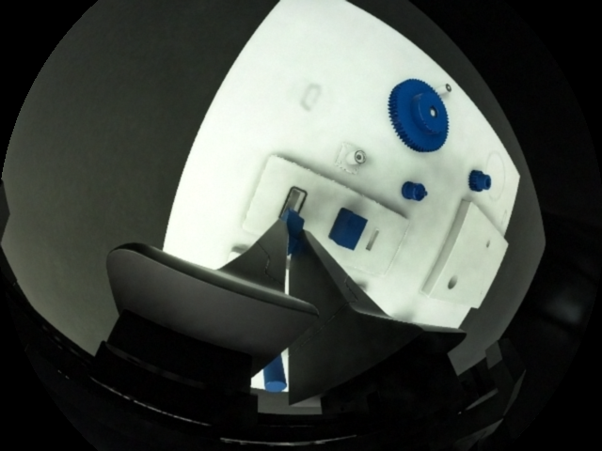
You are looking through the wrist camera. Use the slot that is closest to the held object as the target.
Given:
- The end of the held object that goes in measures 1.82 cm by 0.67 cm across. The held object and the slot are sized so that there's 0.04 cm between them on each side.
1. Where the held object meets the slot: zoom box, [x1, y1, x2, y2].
[230, 150, 340, 260]
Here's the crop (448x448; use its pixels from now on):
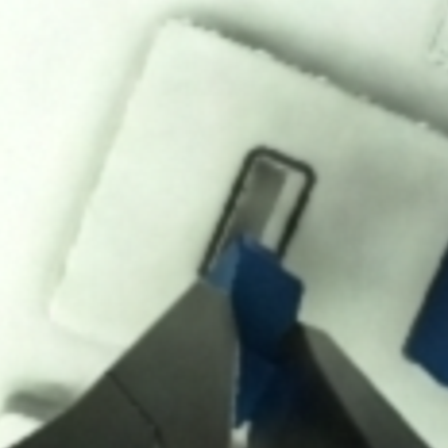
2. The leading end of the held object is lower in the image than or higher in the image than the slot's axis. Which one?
lower
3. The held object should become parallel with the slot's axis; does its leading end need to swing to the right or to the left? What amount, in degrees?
Can't tell exactly from this view: somewhere between 21.0 deg left and 14.0 deg right. A closer look or another angle would help.
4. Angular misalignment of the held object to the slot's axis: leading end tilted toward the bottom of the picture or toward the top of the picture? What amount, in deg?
Can't tell exactly from this view: probably between 36.0 deg up and 1.0 deg up. I'd look again from closer, or from another side.
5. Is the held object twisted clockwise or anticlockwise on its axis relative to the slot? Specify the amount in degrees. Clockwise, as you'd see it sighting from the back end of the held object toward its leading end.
clockwise, 12.4 deg
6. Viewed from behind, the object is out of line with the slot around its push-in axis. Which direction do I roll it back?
Counterclockwise
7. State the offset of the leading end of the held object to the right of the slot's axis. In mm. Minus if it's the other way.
-6
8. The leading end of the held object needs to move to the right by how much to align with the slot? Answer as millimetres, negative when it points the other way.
6
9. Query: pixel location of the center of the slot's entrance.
(256, 226)
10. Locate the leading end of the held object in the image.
(222, 291)
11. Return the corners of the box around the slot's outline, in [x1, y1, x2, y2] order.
[209, 157, 304, 293]
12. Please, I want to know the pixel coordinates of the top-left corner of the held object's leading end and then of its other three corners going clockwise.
(241, 229), (280, 255), (205, 350), (166, 327)
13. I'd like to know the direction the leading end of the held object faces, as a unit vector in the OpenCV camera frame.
[-0.10, -0.42, 0.90]
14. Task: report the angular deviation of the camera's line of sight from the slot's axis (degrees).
12.5 deg
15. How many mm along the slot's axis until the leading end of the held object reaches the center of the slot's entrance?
Unclear when looking along the axis: roughly 1 to 15 mm. A side view would help.
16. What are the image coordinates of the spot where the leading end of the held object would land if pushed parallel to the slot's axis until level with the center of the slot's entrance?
(215, 277)
